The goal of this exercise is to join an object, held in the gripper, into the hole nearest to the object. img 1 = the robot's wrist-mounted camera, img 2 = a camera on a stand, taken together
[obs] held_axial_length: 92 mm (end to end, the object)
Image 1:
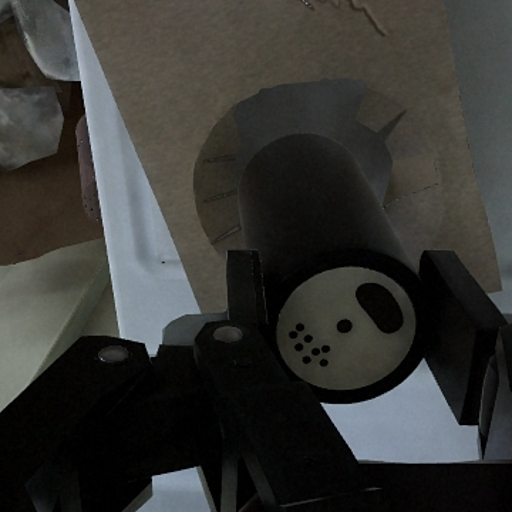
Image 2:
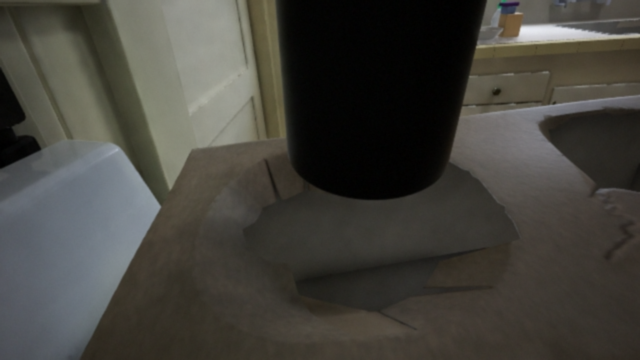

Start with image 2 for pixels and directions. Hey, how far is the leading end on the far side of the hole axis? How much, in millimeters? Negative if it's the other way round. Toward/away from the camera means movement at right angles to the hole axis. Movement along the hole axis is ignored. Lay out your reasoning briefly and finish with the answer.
Image 2: leading end at [365, 151], hole at [345, 203]
Image 1: leading end at [301, 194], hole at [317, 195]
Let g be the gap along the axis, d the offset away from image 2's camera, and s the offset to the right in image 2
s ≈ 5.8 mm
In image 2 it looks 13.3 mm out along the axis: 0.84 g + 0.55 d - 0.02 s = 13.3
In image 1 it looks -5.1 mm across the axis (right is positive): -0.99 d - 0.1 s = -5.1
Solving: g = 13.0 mm, d = 4.6 mm
Final answer: 4.6

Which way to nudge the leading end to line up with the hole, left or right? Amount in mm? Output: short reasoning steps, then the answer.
Leading end at [365, 151], hole at [345, 203]
Gap along the axis ≈ 13.1 mm
Pushed straight in, it lands at [366, 194]
Its miss has a component of 21.2 px right
Scale that way ≈ 3.64 px/mm
Offset = 21.2 / 3.64 = 5.8 mm
Final answer: left, 5.8 mm

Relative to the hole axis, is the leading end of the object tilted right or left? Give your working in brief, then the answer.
Leading end at [365, 151]
30 mm back along its center line: [374, 27]
If it were straight, that would be at [364, 24]
The difference has a component of 9.0 px right
At about 4.81 px/mm, that's 9.0 / 4.81 = 1.9 mm
Its back end leans asin(1.9 / 30) = 4° that way, so its leading end points left
Final answer: left

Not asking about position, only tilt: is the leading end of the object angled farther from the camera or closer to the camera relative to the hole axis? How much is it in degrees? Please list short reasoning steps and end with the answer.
If it were straight, the object would be seen about 66° from end-on
It's seen about 58° from end-on
Its back end leans 66 - 58 = 8° closer to the camera, so its leading end points farther from the camera
Final answer: farther, 8 deg
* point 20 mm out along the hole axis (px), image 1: [315, 219]
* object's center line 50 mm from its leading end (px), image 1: [321, 255]
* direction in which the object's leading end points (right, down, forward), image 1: [-0.03, -0.42, 0.91]
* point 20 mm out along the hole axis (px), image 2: [342, 134]
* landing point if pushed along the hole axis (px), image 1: [302, 179]

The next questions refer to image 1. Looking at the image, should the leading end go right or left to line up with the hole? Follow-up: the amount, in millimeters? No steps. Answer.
right, 5.2 mm
